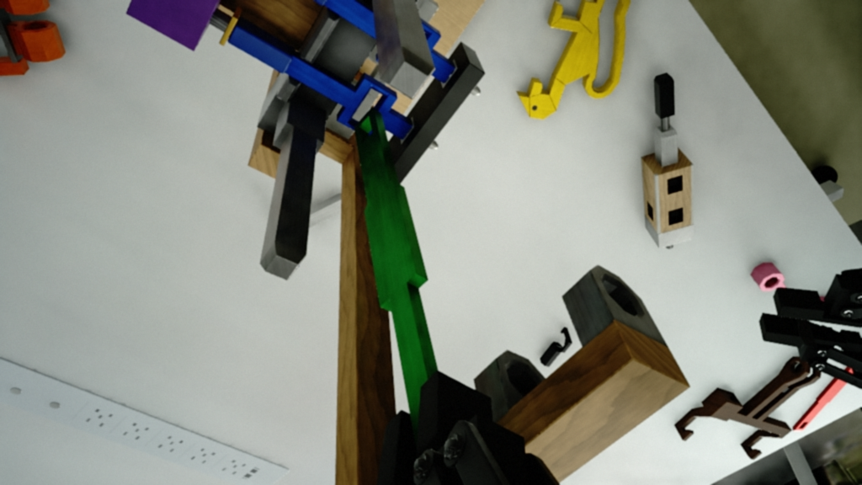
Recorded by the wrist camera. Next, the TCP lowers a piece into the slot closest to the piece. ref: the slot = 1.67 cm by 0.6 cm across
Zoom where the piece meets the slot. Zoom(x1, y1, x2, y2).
zoom(300, 50, 430, 180)
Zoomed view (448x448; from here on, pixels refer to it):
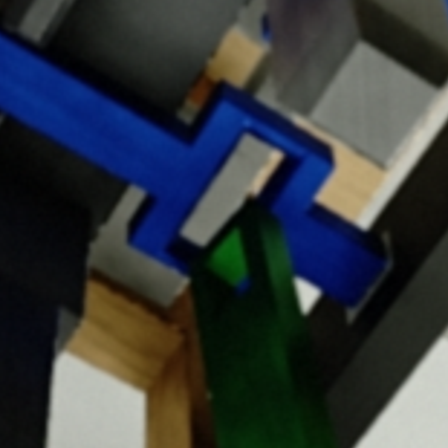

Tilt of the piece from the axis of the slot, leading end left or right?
Left

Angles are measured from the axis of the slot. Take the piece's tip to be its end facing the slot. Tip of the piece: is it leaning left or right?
Left.

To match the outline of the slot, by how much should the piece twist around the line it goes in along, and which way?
Anticlockwise, 7°.

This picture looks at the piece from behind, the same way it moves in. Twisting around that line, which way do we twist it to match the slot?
Counterclockwise.

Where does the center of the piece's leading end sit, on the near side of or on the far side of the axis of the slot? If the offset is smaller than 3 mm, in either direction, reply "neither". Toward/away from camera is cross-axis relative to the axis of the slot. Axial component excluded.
neither

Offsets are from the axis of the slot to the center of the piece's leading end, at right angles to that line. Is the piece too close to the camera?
No.

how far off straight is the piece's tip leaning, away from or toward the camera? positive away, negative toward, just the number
-3°

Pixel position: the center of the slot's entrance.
(231, 205)

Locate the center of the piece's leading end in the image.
(230, 227)

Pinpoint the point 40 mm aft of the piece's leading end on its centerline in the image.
(269, 416)

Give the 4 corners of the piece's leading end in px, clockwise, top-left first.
(247, 189), (267, 204), (214, 264), (193, 250)

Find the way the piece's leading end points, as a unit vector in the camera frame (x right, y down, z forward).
[-0.18, -0.65, 0.74]

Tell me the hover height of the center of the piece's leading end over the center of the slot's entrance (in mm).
0.9 mm

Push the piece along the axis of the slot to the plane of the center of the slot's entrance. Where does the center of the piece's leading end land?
(230, 224)

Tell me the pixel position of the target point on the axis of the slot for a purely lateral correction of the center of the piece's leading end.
(231, 209)
